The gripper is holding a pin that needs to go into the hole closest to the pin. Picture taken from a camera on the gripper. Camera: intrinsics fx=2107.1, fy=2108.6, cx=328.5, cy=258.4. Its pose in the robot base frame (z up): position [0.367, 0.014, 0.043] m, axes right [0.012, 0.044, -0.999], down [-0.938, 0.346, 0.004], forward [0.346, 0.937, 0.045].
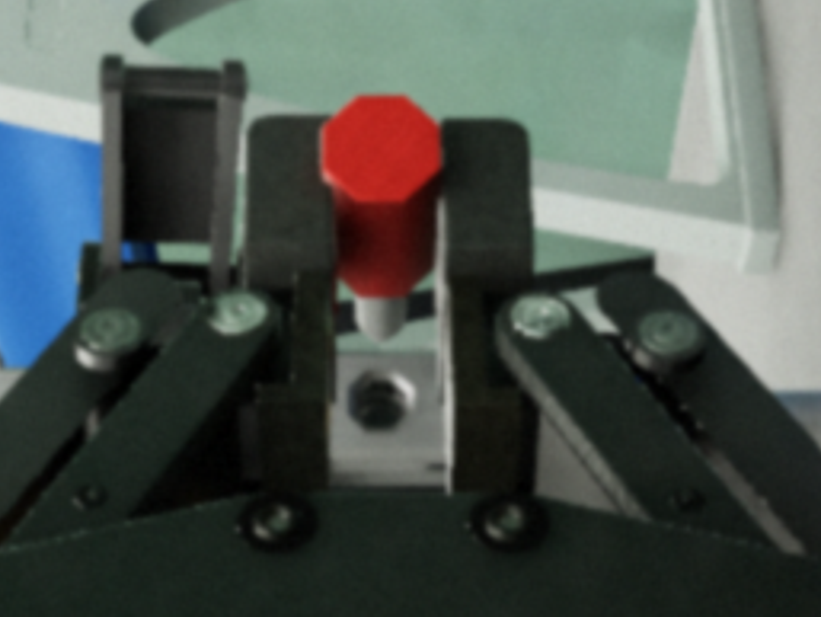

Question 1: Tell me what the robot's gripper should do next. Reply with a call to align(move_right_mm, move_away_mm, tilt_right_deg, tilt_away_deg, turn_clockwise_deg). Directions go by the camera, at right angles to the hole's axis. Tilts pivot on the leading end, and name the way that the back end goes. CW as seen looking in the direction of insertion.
align(0.1, -4.9, 1, -2, 0)
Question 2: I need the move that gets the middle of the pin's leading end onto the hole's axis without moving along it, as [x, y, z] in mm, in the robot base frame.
[-4.9, 0.0, 0.0]
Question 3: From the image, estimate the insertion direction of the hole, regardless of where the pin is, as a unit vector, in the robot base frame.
[0.00, 1.00, 0.03]
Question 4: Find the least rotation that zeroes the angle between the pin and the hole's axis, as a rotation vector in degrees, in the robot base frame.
[0, 0, -3]
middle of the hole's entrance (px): [380, 401]
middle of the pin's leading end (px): [381, 331]
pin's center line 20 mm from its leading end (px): [381, 256]
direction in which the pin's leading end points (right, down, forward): [0.02, 0.39, 0.92]
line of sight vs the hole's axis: 16.4°
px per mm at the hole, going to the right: 9.4
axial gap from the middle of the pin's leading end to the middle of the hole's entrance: 9 mm
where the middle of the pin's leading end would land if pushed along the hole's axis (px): [380, 356]
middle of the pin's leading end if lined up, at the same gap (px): [381, 377]
